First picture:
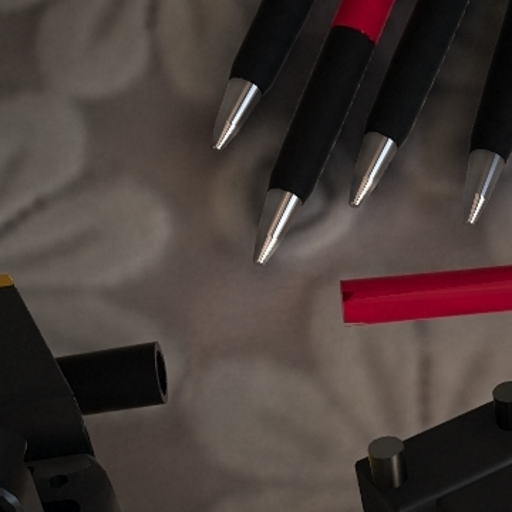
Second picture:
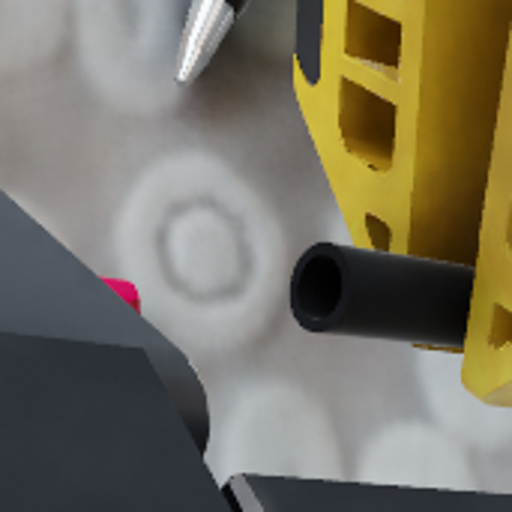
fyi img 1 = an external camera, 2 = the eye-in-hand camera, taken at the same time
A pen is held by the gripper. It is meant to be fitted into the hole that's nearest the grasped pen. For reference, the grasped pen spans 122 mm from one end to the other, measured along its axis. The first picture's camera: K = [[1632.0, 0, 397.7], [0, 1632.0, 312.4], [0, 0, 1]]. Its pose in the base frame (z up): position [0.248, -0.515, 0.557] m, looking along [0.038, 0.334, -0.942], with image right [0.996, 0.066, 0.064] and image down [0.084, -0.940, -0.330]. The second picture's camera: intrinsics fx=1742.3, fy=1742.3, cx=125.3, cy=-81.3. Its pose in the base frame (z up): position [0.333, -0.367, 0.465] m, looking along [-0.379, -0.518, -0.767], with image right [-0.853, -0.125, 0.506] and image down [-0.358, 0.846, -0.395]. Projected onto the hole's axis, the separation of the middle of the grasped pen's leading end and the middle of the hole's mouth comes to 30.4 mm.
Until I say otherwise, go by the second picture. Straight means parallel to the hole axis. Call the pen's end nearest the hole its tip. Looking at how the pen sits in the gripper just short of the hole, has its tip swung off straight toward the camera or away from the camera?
Its tip has swung 6.1° toward the camera.

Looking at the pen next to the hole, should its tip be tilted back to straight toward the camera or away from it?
Its tip should be tilted back away from the camera.

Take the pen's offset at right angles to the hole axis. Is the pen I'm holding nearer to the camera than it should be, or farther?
It's nearer than it should be.

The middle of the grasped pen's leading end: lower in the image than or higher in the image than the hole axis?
Lower

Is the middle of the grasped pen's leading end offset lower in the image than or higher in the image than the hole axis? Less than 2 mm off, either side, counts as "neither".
Lower
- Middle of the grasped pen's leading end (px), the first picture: [342, 303]
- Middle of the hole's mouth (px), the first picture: [161, 373]
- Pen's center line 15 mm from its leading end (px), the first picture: [434, 295]
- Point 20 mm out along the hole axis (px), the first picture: [284, 354]
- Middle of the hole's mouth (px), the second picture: [319, 287]
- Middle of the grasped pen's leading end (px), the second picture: [121, 317]
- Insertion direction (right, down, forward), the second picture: [0.80, 0.22, 0.56]
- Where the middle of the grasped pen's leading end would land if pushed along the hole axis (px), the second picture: [333, 341]
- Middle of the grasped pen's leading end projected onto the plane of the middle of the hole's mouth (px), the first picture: [155, 331]
